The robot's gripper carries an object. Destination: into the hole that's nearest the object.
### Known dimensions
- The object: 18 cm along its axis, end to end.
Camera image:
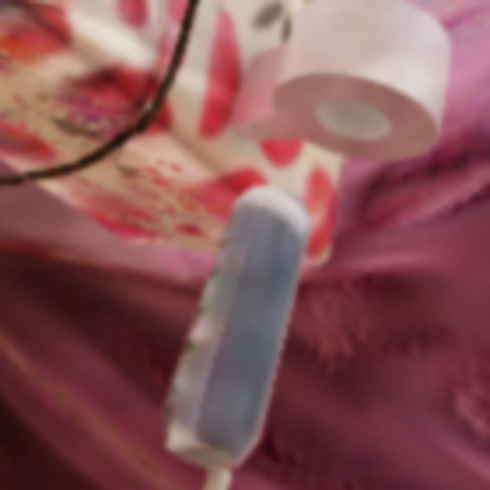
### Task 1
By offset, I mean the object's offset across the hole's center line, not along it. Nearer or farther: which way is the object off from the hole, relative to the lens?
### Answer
Nearer
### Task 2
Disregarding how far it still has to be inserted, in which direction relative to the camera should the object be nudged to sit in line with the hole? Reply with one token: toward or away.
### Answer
away
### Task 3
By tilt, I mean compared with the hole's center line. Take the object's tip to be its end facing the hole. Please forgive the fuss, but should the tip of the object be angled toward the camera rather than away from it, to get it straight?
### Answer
Yes
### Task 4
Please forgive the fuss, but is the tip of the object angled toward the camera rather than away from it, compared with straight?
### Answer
No
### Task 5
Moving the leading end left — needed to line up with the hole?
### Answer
No
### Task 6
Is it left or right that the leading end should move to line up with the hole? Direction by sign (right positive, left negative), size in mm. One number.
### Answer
16
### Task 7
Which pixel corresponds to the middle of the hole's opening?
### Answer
x=352, y=120
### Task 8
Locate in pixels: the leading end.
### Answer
x=276, y=202
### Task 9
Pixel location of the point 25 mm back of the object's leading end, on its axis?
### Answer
x=252, y=288
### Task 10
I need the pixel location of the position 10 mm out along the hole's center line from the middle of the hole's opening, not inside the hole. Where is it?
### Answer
x=346, y=149
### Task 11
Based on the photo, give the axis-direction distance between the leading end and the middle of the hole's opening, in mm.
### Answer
34
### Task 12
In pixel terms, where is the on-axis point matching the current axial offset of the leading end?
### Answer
x=328, y=225
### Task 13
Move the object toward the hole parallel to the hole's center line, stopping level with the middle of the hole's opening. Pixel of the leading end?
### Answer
x=305, y=97
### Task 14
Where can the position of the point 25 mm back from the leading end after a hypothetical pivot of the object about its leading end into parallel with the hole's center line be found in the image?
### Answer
x=250, y=294
